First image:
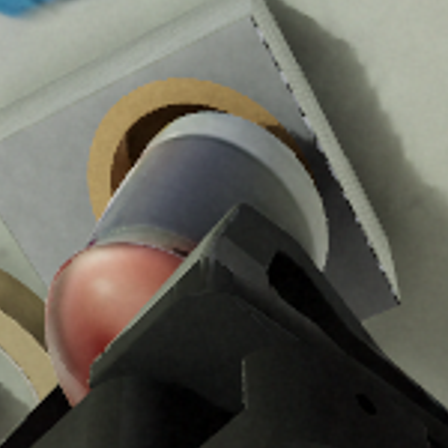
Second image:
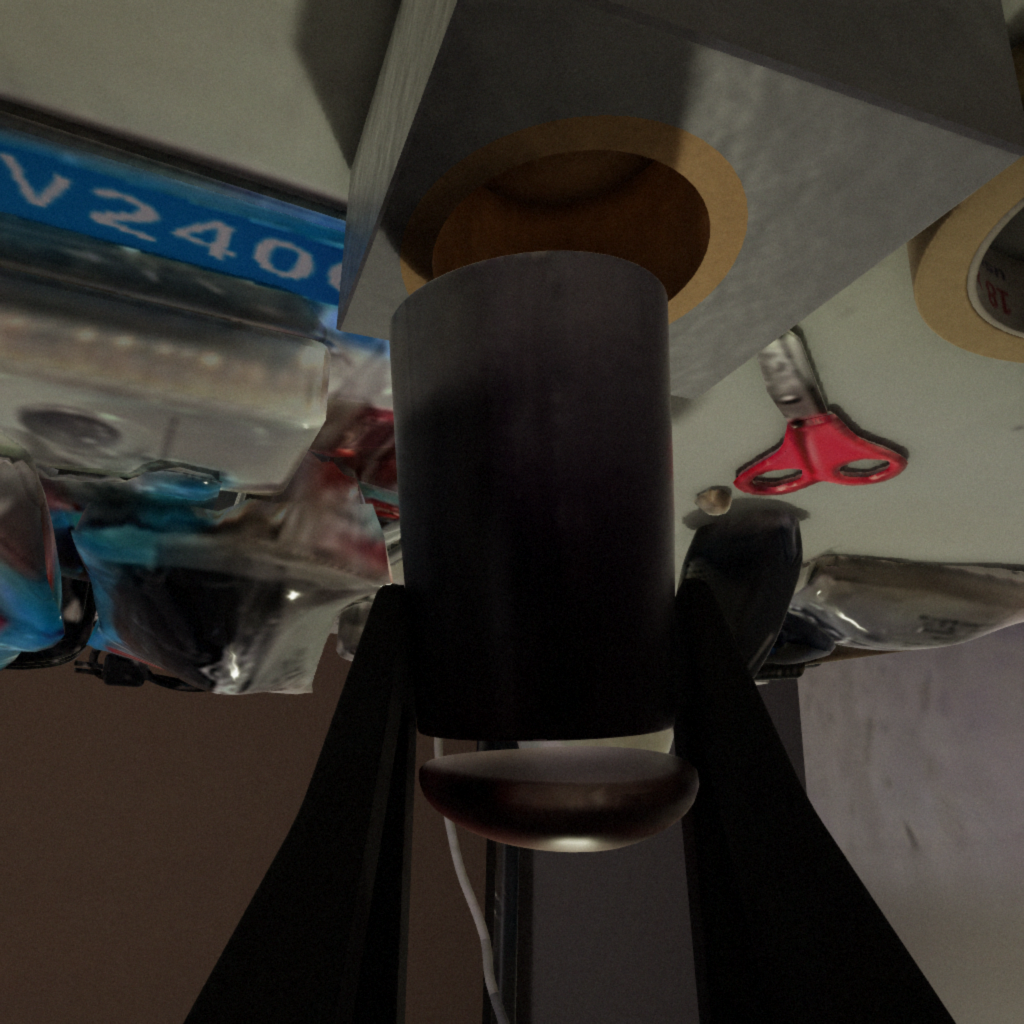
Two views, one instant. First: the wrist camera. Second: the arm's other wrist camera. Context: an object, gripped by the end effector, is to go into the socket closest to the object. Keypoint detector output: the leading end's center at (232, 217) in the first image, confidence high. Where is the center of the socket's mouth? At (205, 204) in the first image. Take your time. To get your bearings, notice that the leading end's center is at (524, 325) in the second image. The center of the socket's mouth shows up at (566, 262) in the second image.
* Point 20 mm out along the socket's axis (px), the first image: (200, 242)
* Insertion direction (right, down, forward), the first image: [0.14, -0.40, 0.91]
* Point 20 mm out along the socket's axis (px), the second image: (566, 377)
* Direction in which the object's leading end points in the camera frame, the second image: [-0.04, -0.99, 0.16]
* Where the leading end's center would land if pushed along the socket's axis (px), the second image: (525, 250)
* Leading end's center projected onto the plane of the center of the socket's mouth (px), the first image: (234, 193)
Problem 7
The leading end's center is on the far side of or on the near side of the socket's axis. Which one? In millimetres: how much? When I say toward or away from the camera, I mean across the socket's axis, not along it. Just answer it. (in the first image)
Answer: 3.4 mm to the near side
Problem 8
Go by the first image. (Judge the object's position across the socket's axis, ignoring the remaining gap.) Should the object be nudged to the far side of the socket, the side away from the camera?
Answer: Yes
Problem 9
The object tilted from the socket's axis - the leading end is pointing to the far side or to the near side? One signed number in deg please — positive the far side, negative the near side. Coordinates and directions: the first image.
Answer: 3
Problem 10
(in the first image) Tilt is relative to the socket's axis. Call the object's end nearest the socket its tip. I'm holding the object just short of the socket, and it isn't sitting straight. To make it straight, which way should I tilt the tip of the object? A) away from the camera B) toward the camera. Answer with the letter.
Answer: B
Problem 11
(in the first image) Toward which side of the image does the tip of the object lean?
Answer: Right
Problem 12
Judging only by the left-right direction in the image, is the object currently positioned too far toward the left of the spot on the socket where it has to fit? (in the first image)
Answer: No
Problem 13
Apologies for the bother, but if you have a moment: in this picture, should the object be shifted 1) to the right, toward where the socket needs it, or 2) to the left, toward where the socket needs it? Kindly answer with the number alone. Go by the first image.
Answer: 2
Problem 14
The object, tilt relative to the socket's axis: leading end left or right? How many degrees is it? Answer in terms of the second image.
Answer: 3° left
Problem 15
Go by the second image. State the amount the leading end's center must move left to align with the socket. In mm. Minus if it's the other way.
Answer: -6.3
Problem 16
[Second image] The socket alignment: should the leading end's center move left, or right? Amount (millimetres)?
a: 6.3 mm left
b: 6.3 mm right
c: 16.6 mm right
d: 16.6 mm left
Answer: b
